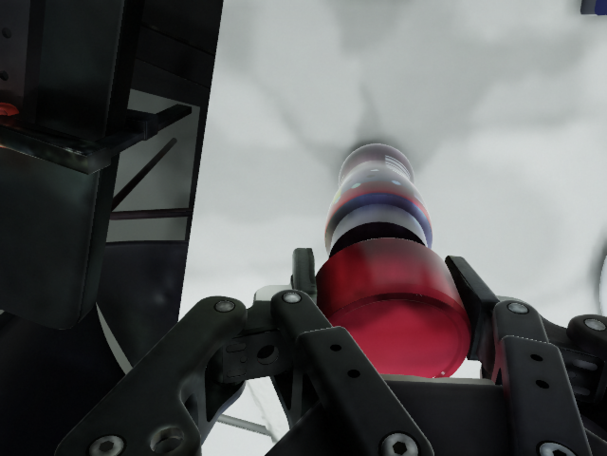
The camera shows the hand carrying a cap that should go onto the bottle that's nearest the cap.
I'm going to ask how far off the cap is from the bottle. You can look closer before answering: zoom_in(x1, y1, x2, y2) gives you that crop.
zoom_in(260, 200, 470, 410)
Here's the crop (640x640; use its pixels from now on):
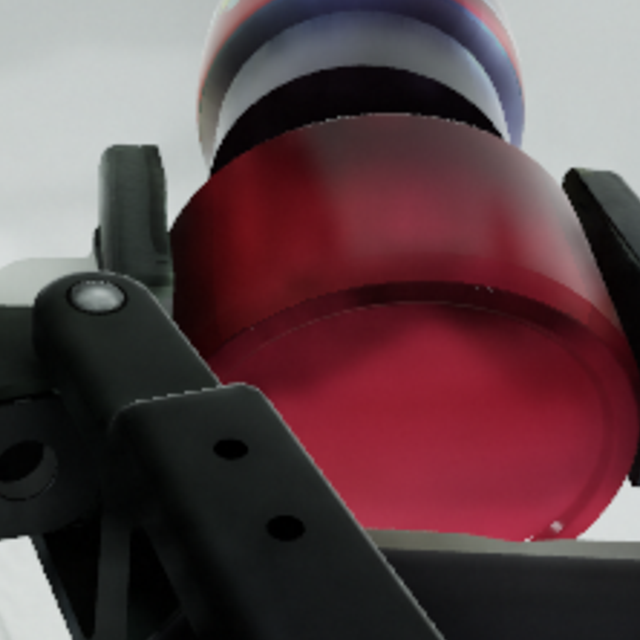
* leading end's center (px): (366, 285)
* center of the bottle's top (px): (361, 207)
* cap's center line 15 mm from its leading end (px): (380, 374)
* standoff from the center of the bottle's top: 18.5 mm
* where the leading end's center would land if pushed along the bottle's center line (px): (361, 206)
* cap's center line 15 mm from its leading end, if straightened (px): (370, 361)
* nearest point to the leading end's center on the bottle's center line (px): (365, 285)
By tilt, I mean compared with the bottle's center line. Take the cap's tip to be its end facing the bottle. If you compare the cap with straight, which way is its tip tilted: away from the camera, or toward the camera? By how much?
Toward the camera, 7 degrees
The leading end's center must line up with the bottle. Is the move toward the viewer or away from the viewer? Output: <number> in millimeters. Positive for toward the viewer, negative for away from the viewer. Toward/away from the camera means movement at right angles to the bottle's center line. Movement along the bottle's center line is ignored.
-0.1
